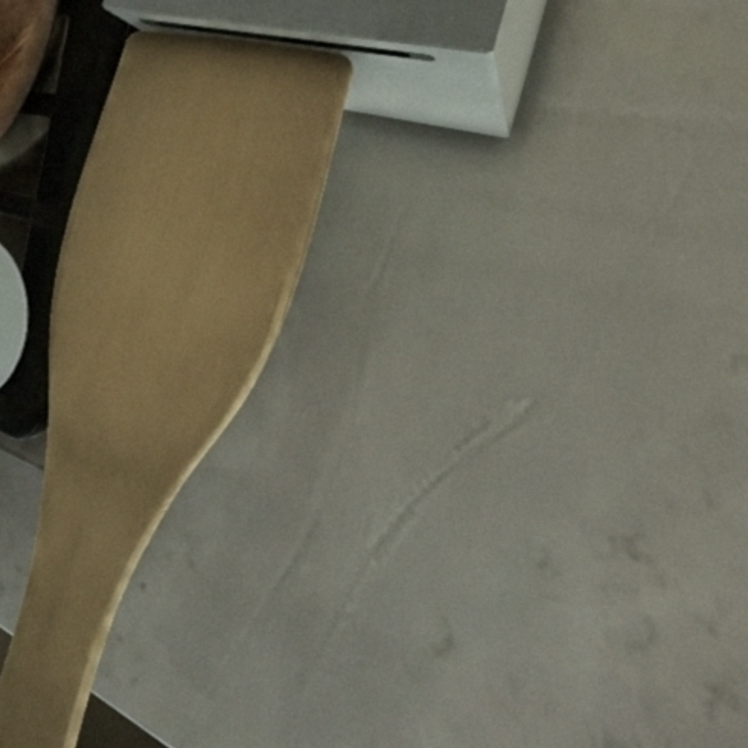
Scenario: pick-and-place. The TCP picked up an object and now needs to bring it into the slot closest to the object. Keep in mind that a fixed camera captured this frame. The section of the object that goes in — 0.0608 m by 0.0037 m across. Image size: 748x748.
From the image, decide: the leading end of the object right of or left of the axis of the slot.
Left
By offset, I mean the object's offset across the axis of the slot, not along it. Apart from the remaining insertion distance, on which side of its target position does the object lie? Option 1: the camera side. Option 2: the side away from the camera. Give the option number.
2
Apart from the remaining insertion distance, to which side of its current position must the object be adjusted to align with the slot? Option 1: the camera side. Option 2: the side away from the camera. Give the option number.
1
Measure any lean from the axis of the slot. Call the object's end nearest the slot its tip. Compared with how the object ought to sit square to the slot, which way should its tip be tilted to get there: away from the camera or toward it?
Toward it
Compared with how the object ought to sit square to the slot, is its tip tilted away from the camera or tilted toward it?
Away from the camera
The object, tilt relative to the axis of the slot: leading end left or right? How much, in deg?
1 degree right
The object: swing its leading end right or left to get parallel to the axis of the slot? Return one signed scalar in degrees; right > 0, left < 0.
-1
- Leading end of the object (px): [233, 39]
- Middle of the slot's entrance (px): [269, 37]
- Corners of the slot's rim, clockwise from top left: [152, 20], [408, 52], [412, 58], [161, 26]
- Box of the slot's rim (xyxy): [152, 20, 412, 58]
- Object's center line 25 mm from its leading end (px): [204, 141]
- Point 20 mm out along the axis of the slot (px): [246, 125]
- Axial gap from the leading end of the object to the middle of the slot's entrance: 0.6 mm
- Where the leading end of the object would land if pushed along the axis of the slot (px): [234, 36]
